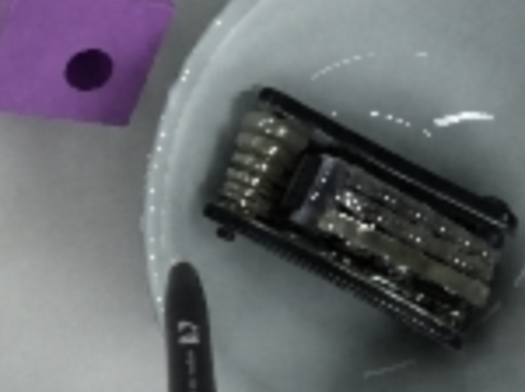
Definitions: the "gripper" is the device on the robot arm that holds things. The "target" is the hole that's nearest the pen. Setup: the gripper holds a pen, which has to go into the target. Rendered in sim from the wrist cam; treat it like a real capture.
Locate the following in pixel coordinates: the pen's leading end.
[181, 261]

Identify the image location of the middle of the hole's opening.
[89, 70]

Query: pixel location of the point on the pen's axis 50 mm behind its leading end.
[191, 387]

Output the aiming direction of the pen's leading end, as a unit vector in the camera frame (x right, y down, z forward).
[-0.04, -0.36, 0.93]

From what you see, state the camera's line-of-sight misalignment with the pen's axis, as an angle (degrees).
26 deg

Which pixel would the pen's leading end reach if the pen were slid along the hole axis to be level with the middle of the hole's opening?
[100, 77]

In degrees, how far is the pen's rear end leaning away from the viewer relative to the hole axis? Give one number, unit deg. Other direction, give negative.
-22

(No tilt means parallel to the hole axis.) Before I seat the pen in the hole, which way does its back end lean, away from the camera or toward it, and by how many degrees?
Toward the camera, by 22 degrees.

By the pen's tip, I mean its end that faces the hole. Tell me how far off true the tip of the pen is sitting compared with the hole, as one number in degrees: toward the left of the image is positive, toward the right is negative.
-9°

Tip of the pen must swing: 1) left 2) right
1

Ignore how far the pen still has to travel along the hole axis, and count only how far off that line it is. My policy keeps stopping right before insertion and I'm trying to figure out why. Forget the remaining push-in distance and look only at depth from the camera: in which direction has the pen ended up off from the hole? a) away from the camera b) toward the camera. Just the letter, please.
a

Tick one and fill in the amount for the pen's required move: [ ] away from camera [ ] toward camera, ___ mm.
Toward camera, 3.7 mm
